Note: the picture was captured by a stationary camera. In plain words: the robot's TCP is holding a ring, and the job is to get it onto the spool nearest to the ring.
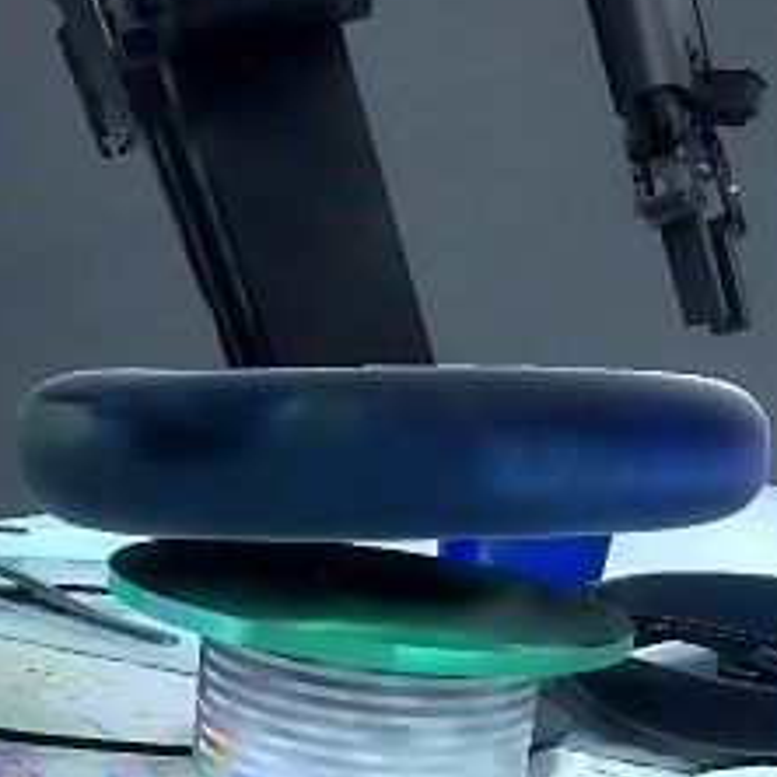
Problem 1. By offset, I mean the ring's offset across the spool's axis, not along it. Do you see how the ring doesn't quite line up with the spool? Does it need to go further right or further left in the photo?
It needs to go further left.
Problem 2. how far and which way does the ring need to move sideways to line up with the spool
2.9 mm left
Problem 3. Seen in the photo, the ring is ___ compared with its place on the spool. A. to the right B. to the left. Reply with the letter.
A
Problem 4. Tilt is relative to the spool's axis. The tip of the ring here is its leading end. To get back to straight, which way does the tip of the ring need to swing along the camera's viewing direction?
Away from the camera
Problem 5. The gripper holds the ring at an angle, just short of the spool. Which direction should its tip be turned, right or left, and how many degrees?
Left, 9 degrees
